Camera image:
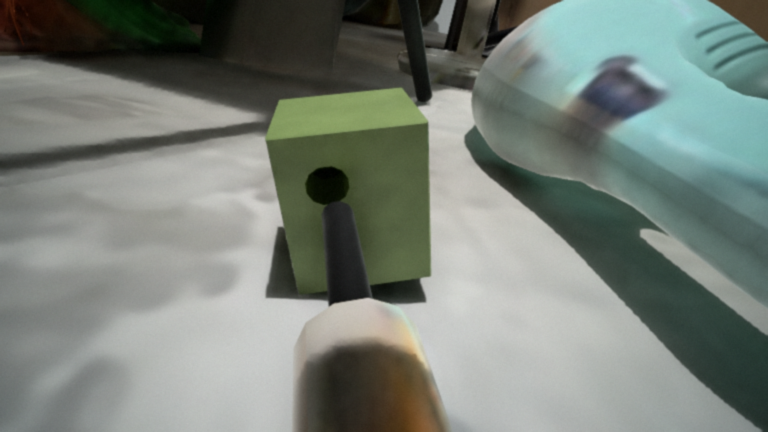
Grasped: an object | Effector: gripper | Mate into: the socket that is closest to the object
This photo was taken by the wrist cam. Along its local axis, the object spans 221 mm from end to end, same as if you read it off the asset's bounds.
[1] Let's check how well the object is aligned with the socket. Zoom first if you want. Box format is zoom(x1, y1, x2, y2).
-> zoom(260, 130, 410, 280)
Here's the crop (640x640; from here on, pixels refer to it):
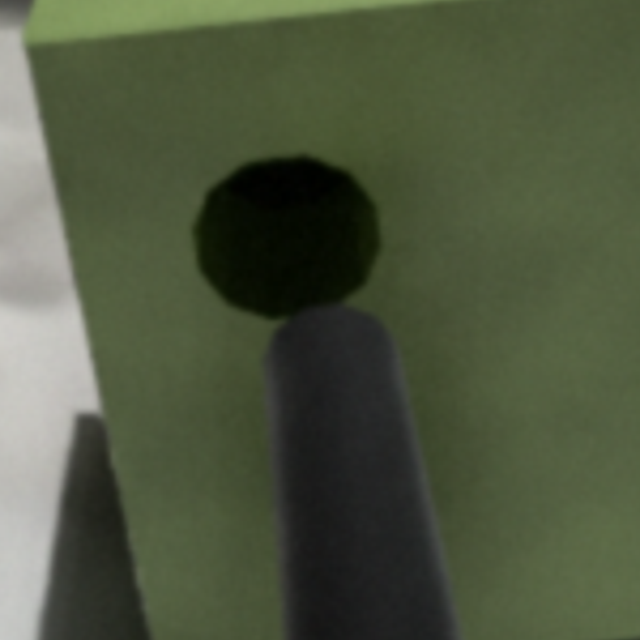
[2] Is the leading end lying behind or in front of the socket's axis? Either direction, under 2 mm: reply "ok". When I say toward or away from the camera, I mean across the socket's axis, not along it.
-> Behind
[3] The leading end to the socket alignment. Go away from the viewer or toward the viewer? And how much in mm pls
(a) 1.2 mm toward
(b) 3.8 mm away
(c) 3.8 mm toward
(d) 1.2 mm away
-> c
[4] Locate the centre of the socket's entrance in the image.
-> [287, 239]
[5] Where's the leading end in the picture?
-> [331, 356]
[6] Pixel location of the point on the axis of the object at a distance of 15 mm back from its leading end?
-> [340, 516]
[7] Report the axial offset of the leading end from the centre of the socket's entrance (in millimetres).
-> 6.3 mm
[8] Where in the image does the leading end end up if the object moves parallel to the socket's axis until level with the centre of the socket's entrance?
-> [327, 301]
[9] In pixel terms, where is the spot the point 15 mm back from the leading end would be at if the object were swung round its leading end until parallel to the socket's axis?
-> [343, 516]
